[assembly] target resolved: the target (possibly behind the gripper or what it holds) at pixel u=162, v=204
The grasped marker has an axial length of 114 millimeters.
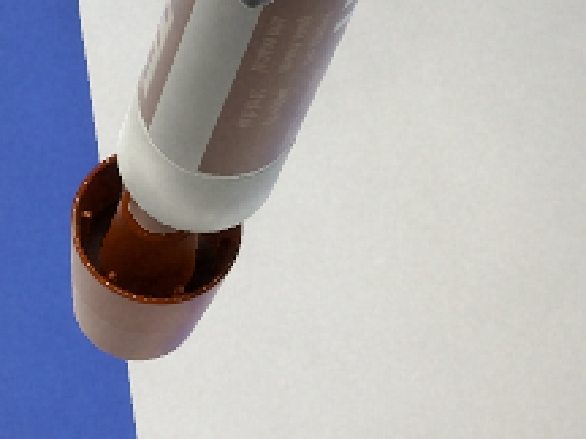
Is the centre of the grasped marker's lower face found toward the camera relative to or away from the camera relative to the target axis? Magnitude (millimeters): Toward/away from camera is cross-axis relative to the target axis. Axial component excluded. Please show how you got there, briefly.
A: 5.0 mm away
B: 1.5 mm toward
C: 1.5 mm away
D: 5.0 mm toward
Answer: Lower end at (197, 157), target at (162, 204)
Gap along the axis ≈ 3.4 mm
Pushed straight on, it lands at (193, 170)
Its miss has a component of 41.7 px away from the camera
Scale that way ≈ 8.31 px/mm
Offset = 41.7 / 8.31 = 5.0 mm
Final answer: A
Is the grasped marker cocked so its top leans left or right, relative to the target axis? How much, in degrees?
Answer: Right, 2°
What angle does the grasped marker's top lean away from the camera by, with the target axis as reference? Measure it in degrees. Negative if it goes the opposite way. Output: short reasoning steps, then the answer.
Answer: Lower end at (197, 157)
30 mm back along its center line: (240, 51)
If it were straight, that would be at (231, 35)
The difference has a component of 12.6 px toward the camera
At about 8.78 px/mm, that's 12.6 / 8.78 = 1.4 mm
Its top leans asin(1.4 / 30) = 3° that way, so its lower end points away from the camera
Final answer: -3
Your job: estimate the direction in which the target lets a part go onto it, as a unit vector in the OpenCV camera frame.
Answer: [-0.07, 0.37, 0.92]
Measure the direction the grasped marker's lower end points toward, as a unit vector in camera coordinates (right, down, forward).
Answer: [-0.09, 0.32, 0.94]
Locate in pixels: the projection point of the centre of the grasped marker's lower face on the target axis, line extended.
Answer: (165, 192)
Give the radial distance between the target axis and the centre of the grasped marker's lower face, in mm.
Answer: 5.5 mm
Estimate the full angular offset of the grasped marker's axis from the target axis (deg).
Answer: 4°
